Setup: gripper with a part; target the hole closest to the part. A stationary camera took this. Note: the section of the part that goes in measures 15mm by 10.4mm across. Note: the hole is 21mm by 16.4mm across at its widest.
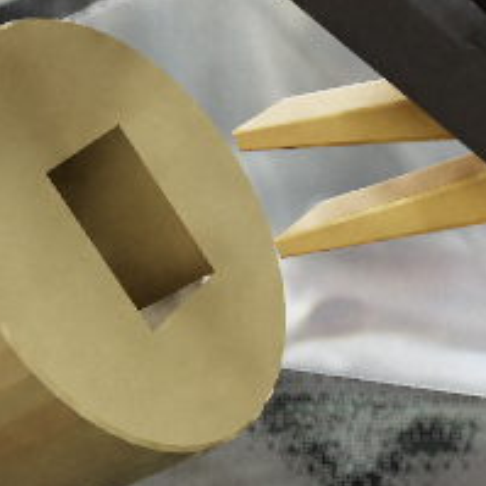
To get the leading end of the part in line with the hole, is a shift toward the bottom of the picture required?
no

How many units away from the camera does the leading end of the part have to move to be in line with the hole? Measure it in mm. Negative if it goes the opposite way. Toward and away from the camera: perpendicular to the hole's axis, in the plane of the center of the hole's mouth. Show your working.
Leading end at [282, 177], hole at [134, 225]
Gap along the axis ≈ 18.6 mm
Pushed straight in, it lands at [160, 244]
Its miss has a component of 12.7 px further from the camera
Scale that way ≈ 5.22 px/mm
Offset = 12.7 / 5.22 = 2.4 mm
=> -2.4

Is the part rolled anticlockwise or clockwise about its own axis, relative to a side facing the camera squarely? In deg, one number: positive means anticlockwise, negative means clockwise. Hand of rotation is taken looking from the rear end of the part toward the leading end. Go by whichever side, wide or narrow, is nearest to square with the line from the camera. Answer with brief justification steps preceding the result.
Across its leading end, its midline runs from [258, 114] to [305, 239]
Square to the camera, that would run from [269, 110] to [294, 244]
So it's rolled about 16° anticlockwise
=> 16

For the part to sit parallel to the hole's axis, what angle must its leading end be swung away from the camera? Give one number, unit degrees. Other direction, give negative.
-9

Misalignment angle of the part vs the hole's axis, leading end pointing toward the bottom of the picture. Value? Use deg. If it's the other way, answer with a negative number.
-14

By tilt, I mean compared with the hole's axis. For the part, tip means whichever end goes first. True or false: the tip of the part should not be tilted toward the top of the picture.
True
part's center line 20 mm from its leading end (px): [433, 150]
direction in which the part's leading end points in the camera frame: [-0.83, 0.14, 0.54]
